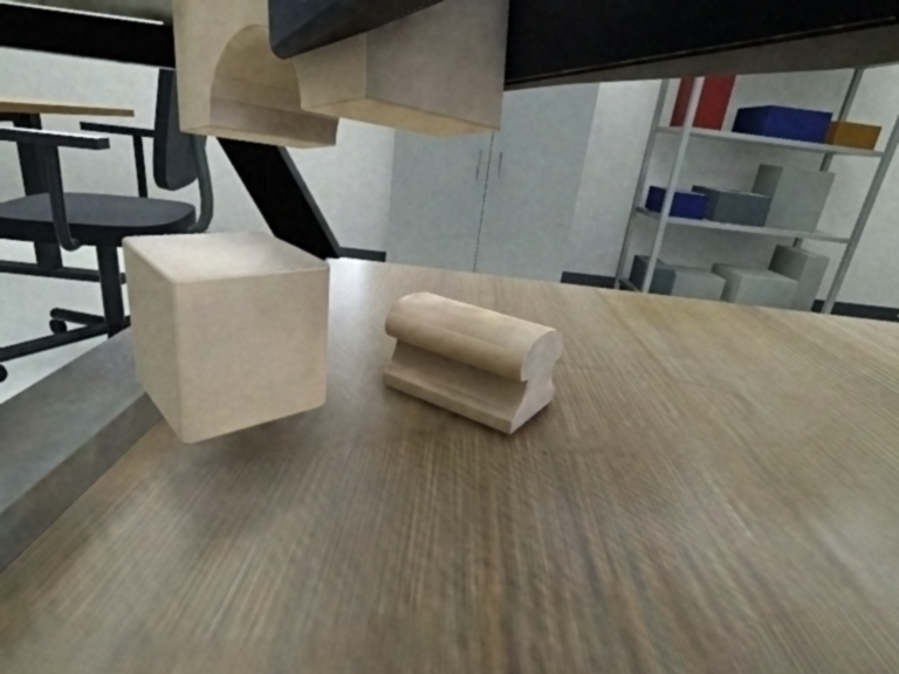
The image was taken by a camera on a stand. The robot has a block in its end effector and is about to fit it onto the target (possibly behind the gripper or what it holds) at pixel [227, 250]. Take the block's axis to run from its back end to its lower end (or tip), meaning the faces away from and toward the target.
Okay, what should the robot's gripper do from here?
Swing the block's back end 9° closer to the camera, pivoting on its lower end. Roll it 3° clockwise, as seen from its back end. Move the block 17 mm left and 5 mm closer to the camera. Then guide it straight on.
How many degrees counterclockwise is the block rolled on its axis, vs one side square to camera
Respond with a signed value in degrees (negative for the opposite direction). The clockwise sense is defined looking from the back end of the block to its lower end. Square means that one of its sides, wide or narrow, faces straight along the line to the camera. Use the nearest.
34
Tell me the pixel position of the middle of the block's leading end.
(324, 131)
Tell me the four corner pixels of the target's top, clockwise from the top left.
(116, 235), (264, 230), (339, 265), (171, 280)
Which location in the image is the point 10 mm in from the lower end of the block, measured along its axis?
(323, 74)
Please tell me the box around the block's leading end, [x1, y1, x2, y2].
[179, 98, 501, 149]
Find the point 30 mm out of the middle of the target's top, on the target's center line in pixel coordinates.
(220, 70)
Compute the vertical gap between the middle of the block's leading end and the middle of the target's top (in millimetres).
22
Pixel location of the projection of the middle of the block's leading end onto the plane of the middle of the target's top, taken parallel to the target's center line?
(320, 248)
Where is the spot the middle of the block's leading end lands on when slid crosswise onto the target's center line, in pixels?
(222, 120)
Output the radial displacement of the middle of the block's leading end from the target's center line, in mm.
18
